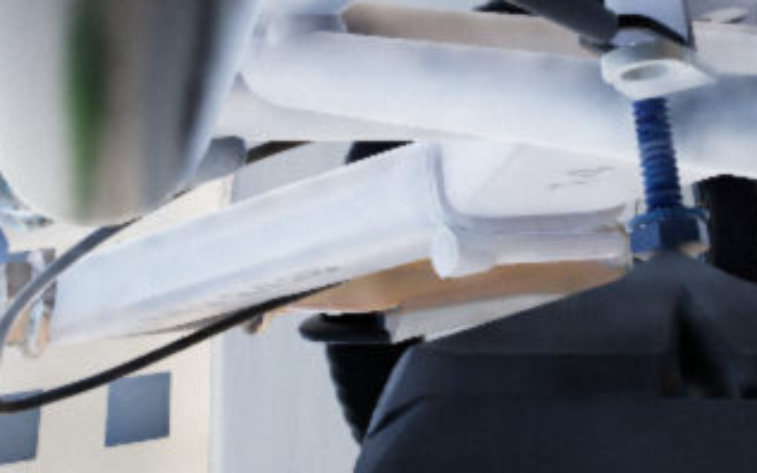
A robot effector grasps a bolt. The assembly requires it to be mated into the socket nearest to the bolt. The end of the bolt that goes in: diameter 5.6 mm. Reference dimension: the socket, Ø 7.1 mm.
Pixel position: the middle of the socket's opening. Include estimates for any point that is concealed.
(644, 72)

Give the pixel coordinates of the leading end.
(649, 104)

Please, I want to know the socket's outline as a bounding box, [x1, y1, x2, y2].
[620, 64, 669, 80]

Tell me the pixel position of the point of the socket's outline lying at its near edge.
(643, 65)

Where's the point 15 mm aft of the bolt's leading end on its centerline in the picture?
(664, 203)

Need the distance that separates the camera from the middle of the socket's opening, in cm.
15.0 cm

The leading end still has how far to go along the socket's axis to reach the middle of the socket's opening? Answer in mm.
2.7 mm

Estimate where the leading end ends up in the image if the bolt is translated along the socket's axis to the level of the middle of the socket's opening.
(646, 86)

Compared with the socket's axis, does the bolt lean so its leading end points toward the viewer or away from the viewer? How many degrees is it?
4° away

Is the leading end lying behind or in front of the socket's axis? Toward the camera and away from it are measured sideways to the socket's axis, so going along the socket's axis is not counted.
Behind

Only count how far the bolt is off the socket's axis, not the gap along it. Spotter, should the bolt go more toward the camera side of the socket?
Yes
